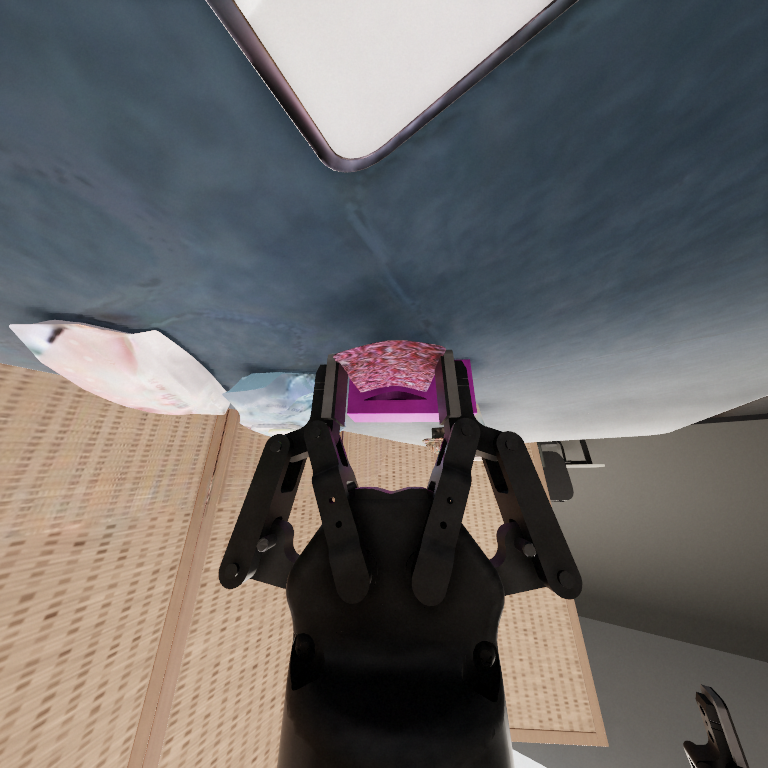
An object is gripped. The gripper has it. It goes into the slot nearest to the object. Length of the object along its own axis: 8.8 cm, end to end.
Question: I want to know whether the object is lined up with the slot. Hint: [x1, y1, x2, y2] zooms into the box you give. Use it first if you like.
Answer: [340, 290, 470, 420]
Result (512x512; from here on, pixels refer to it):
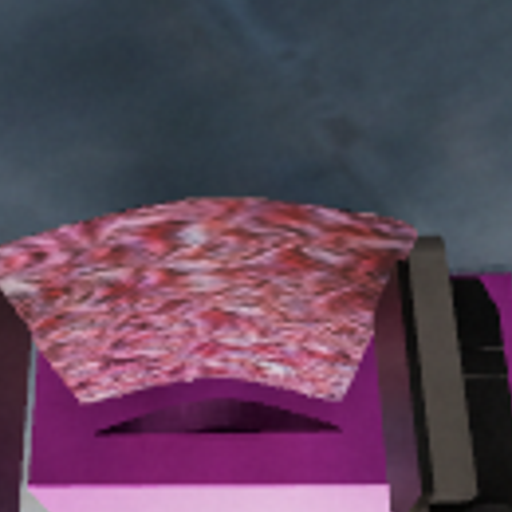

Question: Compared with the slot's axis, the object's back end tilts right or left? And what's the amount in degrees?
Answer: Right, 0.2°

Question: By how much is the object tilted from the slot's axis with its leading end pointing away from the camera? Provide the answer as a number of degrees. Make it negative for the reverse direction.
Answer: 6.3

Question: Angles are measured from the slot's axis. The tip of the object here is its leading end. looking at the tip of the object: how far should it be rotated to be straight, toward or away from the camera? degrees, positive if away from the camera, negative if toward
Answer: -6.3°
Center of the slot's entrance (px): [216, 416]
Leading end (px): [210, 390]
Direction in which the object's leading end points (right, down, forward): [0.07, 0.26, 0.96]
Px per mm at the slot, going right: 4.2

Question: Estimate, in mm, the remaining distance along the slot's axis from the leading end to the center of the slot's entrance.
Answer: Can't tell exactly at this size: about 12 to 34 mm. A closer look would help.
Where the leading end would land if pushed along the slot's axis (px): [214, 416]
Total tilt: 6.3°
